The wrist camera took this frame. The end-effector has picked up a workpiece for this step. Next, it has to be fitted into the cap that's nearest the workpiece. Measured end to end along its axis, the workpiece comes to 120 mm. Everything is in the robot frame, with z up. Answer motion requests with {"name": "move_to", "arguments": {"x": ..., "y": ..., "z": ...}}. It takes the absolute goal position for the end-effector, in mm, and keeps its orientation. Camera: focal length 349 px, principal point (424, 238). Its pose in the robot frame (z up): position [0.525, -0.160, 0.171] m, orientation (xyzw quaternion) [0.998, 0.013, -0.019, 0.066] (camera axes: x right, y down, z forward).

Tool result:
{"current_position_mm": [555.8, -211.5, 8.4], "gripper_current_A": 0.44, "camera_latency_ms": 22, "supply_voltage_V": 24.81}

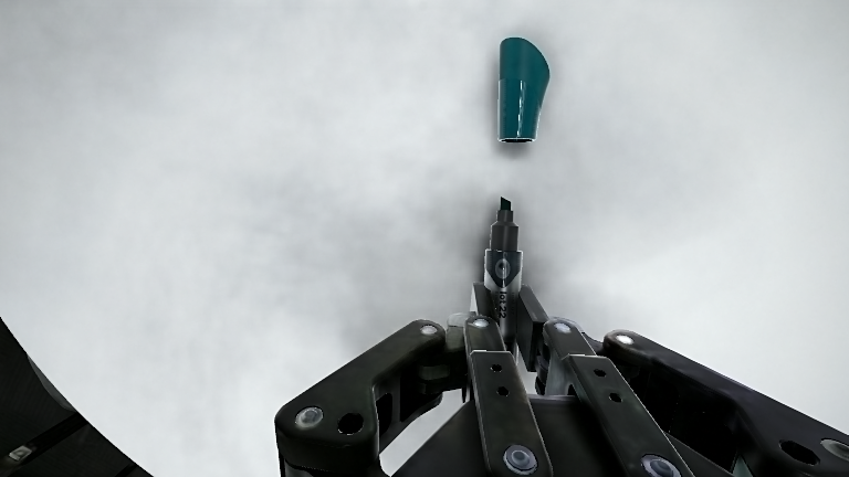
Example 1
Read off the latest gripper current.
0.44 A
